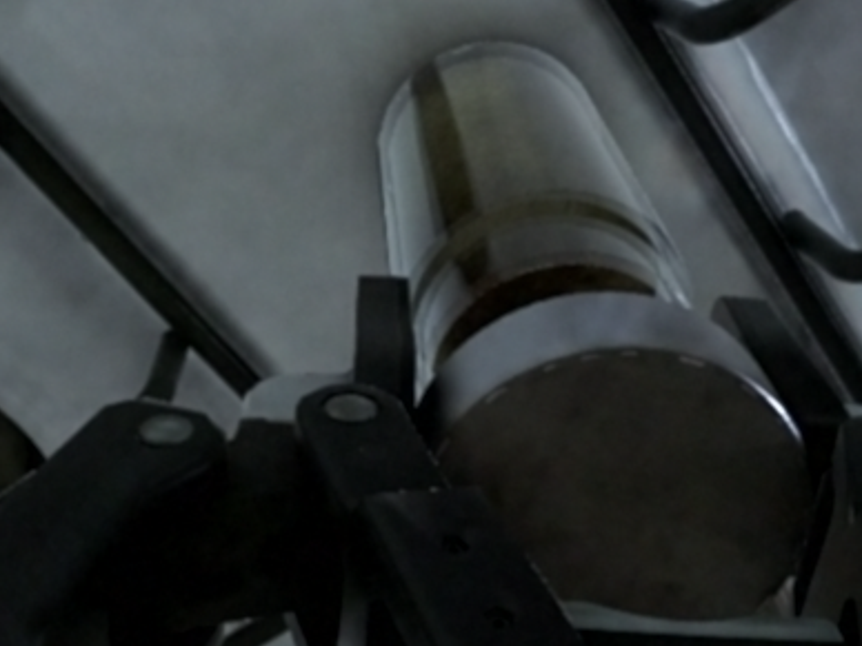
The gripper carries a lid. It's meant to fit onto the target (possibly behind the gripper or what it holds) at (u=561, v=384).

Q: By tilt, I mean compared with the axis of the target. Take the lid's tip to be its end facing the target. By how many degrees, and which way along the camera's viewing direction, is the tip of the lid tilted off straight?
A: 4° away from the camera

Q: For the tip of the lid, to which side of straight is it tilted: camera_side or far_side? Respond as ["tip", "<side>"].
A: ["tip", "far_side"]

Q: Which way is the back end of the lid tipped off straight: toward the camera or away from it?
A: The back end is tipped toward the camera.

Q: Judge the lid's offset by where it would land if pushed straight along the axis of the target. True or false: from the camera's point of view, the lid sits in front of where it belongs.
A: True

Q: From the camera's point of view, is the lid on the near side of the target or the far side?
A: The near side.

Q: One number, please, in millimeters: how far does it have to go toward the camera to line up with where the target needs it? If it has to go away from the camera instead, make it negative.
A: -2 mm
